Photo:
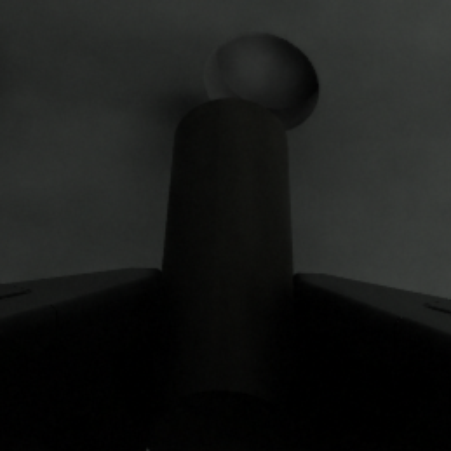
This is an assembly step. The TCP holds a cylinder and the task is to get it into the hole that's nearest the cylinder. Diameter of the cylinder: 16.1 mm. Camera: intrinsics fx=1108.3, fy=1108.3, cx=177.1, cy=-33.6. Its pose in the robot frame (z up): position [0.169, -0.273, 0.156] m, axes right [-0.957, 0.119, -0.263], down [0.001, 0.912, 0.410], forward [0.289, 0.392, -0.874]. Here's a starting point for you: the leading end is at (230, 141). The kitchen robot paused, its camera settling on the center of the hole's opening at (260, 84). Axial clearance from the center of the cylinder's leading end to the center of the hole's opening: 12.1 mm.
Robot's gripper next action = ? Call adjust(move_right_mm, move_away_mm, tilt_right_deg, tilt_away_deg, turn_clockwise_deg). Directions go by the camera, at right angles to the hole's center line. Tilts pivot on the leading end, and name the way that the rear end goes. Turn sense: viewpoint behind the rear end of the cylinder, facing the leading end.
adjust(1.0, -3.0, -13, -2, 0)

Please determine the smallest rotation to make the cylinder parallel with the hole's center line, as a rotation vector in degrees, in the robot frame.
[7, 11, 0]

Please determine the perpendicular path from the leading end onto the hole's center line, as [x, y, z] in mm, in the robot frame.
[-2.1, -2.3, 0.0]

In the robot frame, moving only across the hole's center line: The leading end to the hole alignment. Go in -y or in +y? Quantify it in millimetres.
-y, 2.3 mm

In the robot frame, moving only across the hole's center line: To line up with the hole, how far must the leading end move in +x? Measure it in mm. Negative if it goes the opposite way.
-2.1

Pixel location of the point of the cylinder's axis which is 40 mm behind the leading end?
(225, 373)

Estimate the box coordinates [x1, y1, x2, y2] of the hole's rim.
[205, 33, 317, 133]

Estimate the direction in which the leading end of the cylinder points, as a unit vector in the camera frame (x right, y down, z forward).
[0.06, -0.51, 0.86]

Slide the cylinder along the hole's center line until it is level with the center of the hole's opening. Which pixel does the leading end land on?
(248, 97)

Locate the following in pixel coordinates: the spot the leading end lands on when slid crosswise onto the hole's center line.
(243, 127)
